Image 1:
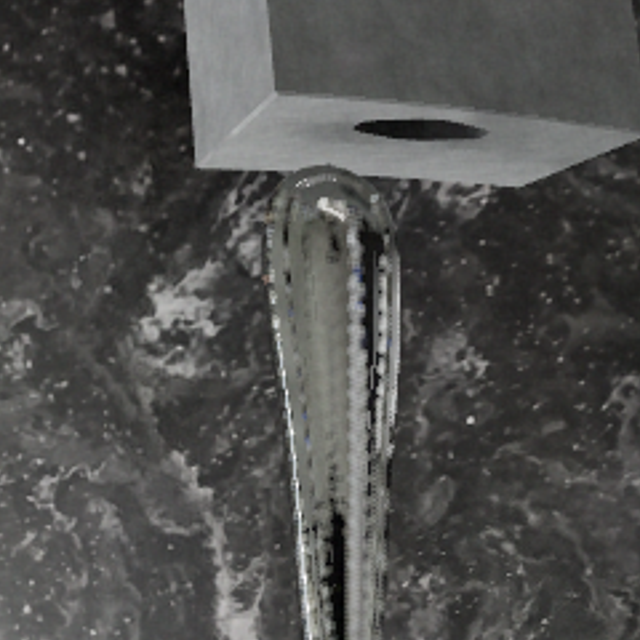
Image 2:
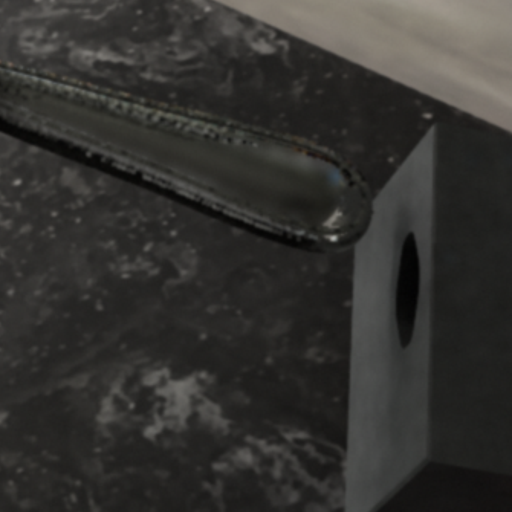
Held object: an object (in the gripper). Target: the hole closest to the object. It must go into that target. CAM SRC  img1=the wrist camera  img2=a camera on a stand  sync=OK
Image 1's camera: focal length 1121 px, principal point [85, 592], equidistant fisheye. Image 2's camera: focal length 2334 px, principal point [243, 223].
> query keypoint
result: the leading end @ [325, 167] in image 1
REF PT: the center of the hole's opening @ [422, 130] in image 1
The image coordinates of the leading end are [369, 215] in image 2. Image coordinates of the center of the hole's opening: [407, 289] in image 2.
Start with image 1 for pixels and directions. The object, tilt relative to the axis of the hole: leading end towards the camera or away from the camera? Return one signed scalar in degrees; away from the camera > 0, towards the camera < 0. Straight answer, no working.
7
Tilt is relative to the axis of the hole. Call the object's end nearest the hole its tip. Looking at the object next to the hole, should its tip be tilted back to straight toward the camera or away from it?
Its tip should be tilted back toward the camera.
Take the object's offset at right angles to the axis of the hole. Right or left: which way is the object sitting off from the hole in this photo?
left
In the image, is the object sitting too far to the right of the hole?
No
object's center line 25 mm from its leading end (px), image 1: [334, 319]
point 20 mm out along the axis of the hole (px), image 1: [432, 250]
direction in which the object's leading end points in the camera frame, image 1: [-0.01, -1.00, 0.01]
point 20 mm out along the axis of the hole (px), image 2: [303, 269]
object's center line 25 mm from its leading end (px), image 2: [247, 176]
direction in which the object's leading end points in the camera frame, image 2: [0.91, 0.29, 0.31]
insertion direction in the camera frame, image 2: [0.95, 0.19, 0.24]
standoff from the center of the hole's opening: 6 mm
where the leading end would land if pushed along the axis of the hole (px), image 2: [401, 222]
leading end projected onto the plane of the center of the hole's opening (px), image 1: [322, 129]
